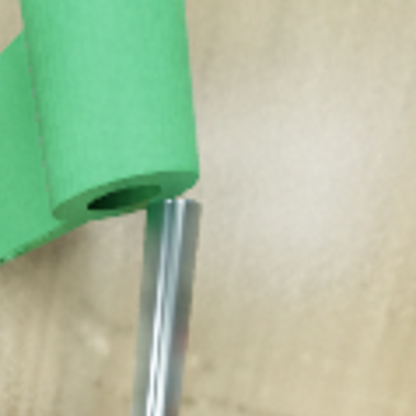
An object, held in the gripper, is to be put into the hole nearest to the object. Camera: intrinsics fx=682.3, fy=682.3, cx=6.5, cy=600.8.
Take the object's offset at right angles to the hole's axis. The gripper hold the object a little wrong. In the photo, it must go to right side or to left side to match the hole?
Left side

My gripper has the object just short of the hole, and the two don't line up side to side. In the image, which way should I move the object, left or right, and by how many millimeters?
Left, 9.3 mm

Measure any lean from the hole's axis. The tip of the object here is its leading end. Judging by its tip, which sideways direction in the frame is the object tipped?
Right
